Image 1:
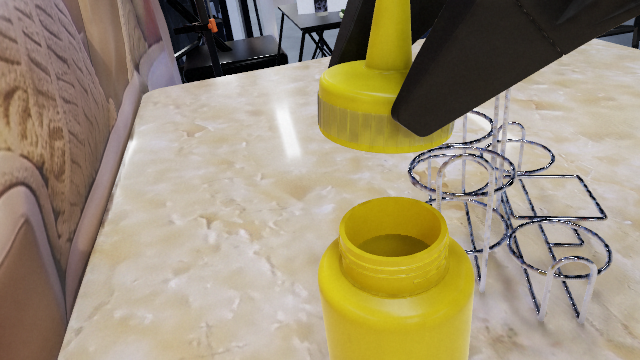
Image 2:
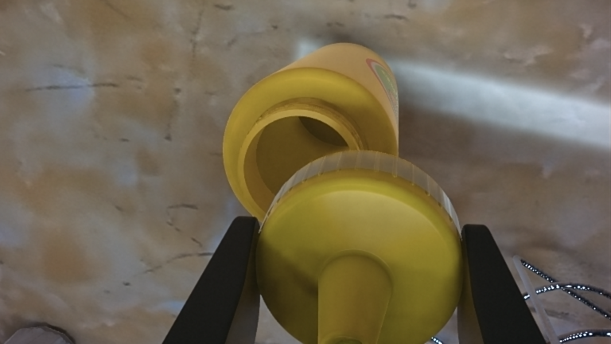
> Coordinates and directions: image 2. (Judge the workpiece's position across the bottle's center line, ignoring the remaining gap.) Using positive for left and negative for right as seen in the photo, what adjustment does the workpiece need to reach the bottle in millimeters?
+17.8 mm
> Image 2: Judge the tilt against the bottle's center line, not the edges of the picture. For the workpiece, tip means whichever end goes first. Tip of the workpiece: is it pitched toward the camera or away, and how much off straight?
Toward, 6.1°
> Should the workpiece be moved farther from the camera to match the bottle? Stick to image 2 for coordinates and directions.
No
